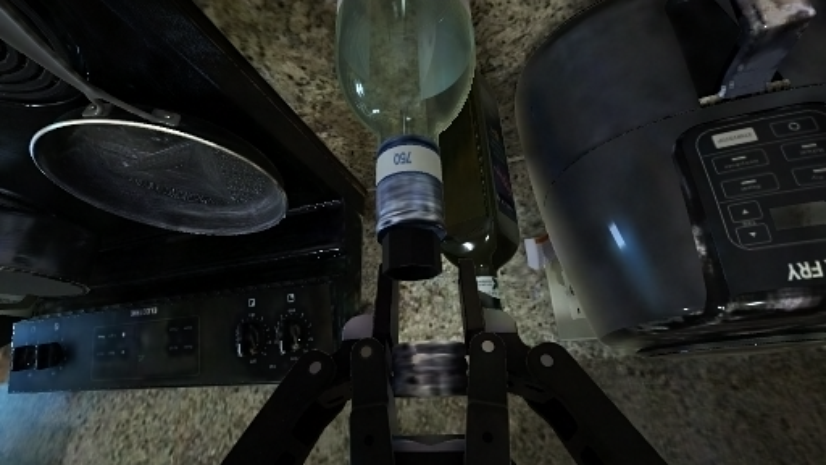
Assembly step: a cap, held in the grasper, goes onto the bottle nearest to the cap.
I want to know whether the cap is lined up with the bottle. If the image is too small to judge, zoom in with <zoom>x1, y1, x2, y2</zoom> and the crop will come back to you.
<zoom>290, 190, 530, 430</zoom>
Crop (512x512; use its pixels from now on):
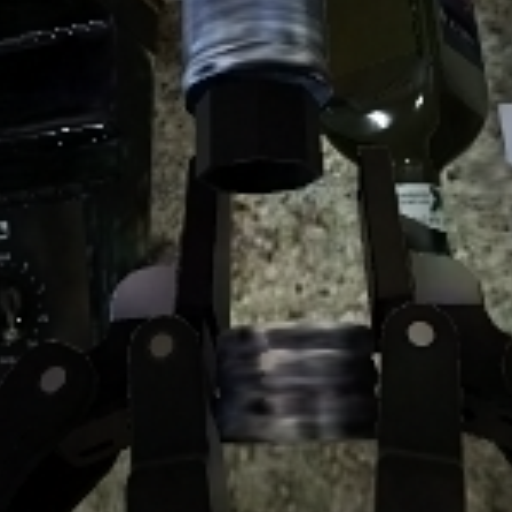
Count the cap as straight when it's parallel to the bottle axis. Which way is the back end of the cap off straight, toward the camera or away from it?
Toward the camera, by 3°.
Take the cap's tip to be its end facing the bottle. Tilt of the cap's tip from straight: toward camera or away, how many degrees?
Away, 3°
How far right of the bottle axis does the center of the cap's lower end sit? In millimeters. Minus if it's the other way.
5
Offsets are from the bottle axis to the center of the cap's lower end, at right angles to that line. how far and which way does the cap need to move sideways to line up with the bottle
5 mm left
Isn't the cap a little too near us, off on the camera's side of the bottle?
No
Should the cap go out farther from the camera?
No
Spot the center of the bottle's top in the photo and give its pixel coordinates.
(259, 177)
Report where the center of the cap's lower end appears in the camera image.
(294, 333)
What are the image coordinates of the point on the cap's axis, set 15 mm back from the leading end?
(297, 422)
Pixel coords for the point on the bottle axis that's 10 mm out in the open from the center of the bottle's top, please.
(261, 230)
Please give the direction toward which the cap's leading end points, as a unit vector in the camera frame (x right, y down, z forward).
[-0.02, -0.89, 0.45]
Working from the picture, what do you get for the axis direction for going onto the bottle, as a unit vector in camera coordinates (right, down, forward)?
[-0.03, -0.92, 0.40]
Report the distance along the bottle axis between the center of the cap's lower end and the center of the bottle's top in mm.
27 mm
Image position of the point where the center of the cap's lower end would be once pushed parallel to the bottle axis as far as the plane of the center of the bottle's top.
(287, 191)
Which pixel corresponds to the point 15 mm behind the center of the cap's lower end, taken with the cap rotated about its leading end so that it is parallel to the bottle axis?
(299, 422)
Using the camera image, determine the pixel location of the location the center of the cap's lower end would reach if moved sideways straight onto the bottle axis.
(264, 329)
